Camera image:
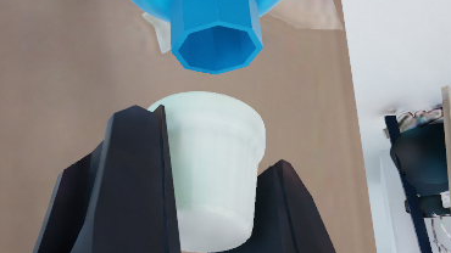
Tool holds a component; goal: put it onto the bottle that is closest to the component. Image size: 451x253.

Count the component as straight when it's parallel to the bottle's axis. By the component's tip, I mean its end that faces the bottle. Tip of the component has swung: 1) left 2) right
2

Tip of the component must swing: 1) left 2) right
1

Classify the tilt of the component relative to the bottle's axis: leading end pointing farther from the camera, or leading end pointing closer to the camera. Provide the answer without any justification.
farther

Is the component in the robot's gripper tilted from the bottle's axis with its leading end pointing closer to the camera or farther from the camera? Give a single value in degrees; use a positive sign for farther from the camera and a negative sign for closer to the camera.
4.7

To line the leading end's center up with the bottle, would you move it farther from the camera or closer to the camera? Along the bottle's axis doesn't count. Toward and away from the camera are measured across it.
closer

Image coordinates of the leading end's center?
[202, 125]

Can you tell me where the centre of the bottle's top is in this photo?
[217, 49]

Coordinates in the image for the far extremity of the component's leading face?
[205, 157]

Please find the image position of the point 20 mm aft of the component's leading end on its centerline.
[198, 214]

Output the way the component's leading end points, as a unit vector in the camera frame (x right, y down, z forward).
[0.08, -0.77, 0.63]

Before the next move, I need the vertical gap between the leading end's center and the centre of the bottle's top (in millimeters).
18.3 mm

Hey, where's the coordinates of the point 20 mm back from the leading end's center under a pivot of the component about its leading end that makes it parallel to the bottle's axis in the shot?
[208, 217]

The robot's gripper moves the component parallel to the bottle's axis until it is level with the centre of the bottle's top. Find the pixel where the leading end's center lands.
[198, 54]
